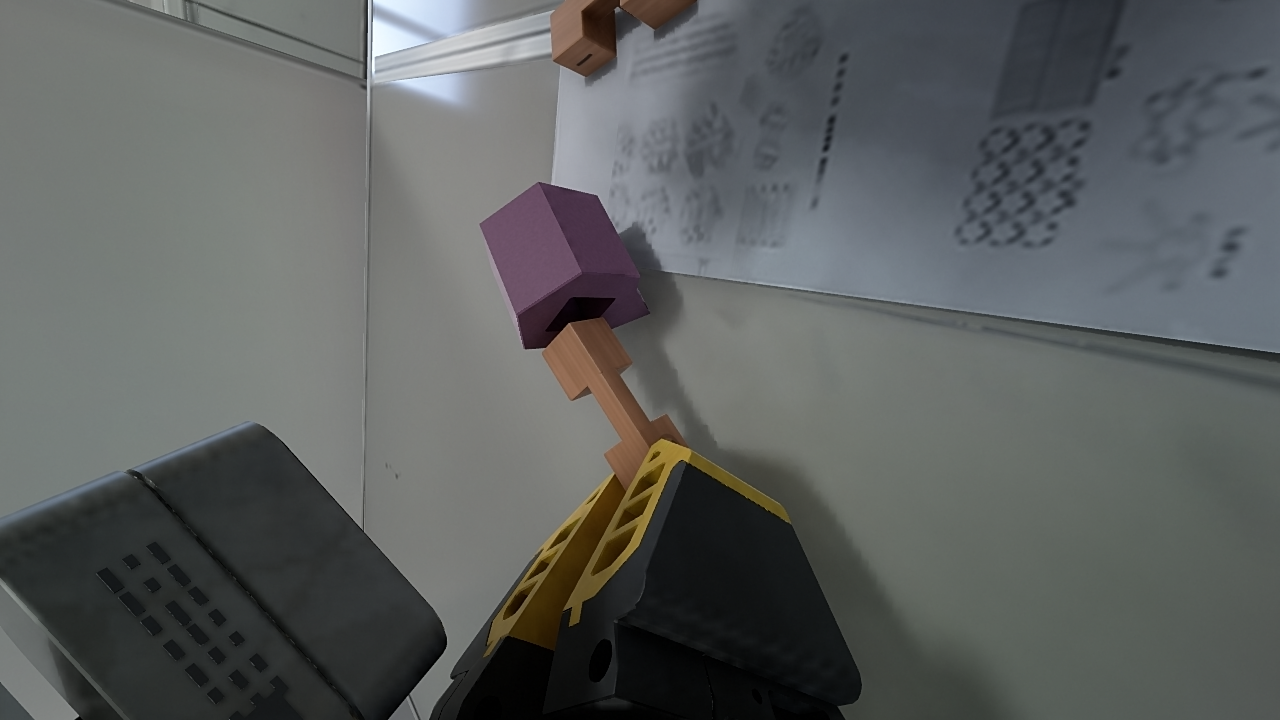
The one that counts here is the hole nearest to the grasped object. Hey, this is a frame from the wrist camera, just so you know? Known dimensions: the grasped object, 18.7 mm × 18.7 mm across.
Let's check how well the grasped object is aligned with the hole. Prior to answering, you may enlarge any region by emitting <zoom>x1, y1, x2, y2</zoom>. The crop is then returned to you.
<zoom>440, 240, 720, 520</zoom>
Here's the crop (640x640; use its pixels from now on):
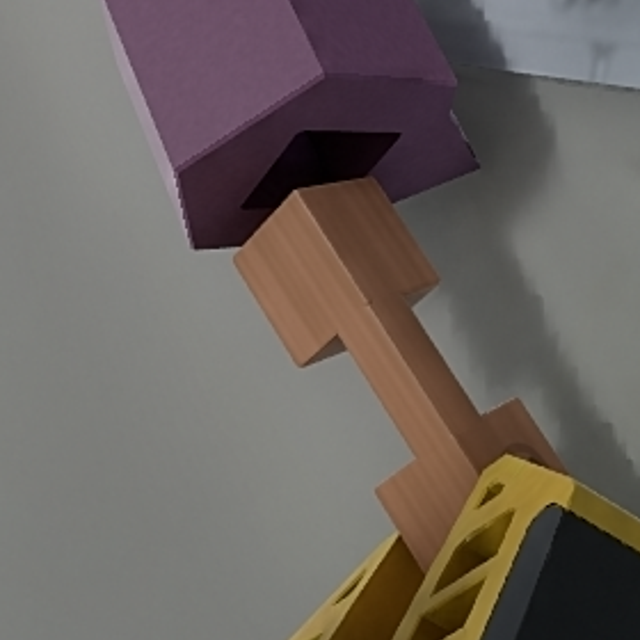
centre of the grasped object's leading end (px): (302, 215)
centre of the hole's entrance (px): (321, 171)
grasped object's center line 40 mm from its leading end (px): (440, 433)
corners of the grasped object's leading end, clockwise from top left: (293, 186), (374, 173), (309, 239), (227, 258)
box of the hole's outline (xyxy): [238, 130, 404, 210]
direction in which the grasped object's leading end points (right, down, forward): [-0.54, -0.82, 0.18]
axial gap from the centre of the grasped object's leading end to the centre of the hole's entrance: 4.6 mm
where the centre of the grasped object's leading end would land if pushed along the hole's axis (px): (291, 191)
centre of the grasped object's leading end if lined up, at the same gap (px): (332, 195)
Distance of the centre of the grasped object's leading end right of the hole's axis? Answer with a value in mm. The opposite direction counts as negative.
-5.6
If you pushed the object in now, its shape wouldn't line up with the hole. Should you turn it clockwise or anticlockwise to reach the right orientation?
Turn it anticlockwise.
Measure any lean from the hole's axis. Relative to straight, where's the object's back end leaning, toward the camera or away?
It's leaning away from the camera.
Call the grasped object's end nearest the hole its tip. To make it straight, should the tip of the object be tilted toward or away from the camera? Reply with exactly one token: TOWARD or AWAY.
AWAY
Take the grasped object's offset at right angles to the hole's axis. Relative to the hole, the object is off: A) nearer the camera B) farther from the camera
B
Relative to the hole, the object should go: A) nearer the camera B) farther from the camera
A
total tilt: 11 degrees
